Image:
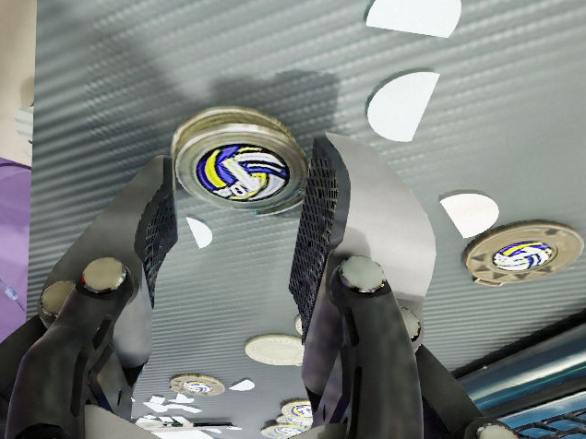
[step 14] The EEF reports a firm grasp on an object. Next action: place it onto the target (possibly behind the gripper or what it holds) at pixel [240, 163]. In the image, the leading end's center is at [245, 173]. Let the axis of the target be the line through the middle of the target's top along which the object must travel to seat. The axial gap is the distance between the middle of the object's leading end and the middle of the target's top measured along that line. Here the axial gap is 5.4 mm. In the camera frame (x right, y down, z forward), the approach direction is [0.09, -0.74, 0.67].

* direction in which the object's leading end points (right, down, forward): [0.06, -0.81, 0.58]
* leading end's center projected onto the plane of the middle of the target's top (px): [246, 160]

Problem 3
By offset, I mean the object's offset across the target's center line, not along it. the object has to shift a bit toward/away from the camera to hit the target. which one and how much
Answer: away, 1.4 mm

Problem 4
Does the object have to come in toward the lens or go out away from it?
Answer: out

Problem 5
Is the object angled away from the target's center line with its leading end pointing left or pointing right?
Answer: left

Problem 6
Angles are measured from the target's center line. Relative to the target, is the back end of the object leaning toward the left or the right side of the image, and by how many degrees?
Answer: Toward the right side, 1.6 degrees

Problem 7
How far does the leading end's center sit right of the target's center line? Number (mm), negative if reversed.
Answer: +1.9

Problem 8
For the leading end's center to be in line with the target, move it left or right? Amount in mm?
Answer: left, 1.9 mm

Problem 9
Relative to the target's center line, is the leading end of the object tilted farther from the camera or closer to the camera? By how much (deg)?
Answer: closer, 6.0 degrees

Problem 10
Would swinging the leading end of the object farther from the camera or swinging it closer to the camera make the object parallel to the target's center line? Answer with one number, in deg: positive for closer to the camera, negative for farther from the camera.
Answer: -6.0
